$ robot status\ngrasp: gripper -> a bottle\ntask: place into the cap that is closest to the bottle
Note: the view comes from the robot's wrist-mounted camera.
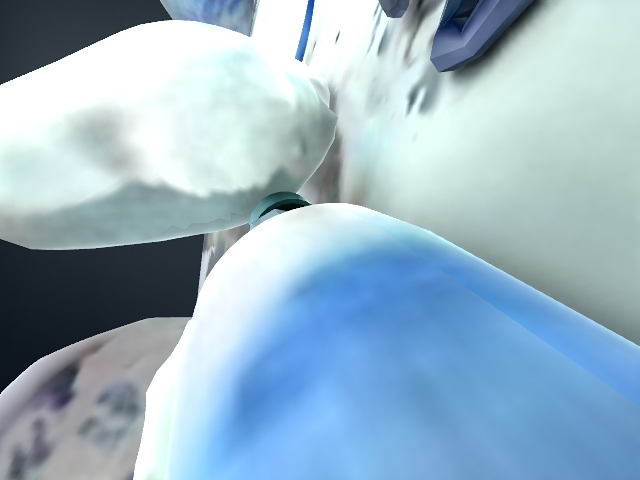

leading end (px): (278, 239)
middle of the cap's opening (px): (290, 235)
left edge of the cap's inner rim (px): (256, 240)
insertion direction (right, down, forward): [-0.36, -0.39, 0.85]
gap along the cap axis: 3.0 mm
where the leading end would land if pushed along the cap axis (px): (277, 237)
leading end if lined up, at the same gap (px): (292, 237)
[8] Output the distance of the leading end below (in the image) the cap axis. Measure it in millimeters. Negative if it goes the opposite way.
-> 0.1
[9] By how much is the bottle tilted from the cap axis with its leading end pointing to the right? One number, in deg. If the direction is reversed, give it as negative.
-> 1
